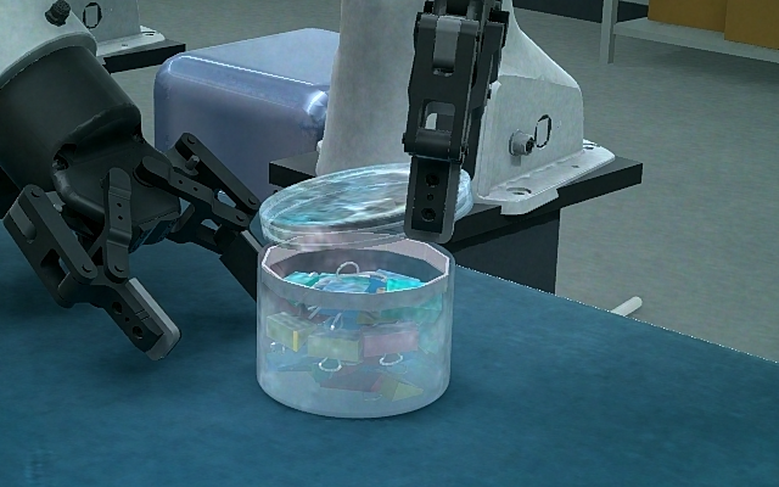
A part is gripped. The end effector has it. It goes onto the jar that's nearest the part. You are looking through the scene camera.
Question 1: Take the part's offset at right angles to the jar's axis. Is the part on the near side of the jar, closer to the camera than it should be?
Yes
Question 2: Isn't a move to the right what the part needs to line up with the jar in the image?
No
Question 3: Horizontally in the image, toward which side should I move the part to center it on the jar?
The left.
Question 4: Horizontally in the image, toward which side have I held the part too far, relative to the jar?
The right.
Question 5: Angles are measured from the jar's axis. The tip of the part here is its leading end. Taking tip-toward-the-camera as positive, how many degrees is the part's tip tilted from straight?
2 degrees
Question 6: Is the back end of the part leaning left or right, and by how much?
Left, 11°
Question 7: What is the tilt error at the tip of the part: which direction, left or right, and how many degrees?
Right, 11°
